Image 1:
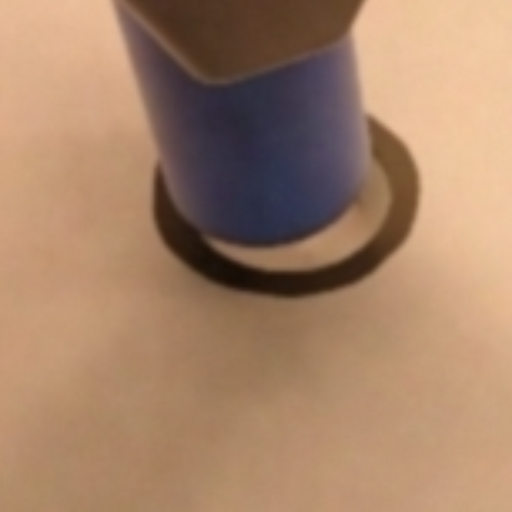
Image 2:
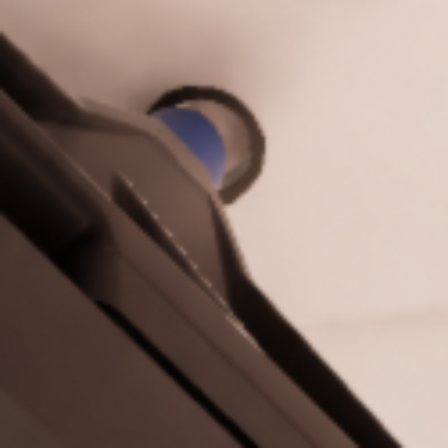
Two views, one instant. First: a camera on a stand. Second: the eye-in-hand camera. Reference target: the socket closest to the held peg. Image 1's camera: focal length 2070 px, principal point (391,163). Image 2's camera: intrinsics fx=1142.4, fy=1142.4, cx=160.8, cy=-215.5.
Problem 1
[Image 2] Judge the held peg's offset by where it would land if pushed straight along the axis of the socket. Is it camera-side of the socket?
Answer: Yes.
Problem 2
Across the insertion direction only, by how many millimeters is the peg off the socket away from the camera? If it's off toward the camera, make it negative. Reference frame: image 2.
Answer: -0.7 mm
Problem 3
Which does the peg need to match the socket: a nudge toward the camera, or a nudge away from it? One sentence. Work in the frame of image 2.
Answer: It needs a nudge away from the camera.
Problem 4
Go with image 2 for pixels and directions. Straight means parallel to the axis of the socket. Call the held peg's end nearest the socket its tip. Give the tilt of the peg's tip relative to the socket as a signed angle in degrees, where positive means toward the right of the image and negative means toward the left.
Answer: +7.6°
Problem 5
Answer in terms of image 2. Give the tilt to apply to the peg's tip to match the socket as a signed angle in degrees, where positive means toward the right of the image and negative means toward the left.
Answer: -7.6°
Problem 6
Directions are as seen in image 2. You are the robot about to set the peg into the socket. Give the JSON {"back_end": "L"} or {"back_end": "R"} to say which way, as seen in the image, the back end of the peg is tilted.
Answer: {"back_end": "L"}
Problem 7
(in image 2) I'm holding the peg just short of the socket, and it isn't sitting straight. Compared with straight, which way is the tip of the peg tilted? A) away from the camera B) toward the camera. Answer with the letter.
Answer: A
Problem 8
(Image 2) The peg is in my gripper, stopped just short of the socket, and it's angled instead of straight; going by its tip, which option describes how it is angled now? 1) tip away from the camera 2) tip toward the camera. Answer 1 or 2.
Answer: 1
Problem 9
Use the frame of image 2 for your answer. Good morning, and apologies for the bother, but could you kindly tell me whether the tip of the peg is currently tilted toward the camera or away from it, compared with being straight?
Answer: Away
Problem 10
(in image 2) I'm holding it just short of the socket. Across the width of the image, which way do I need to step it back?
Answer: To the right.
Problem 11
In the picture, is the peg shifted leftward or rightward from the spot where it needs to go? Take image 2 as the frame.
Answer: It's shifted leftward.
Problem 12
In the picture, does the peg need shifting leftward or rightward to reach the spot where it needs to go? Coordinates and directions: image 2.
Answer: It needs shifting rightward.
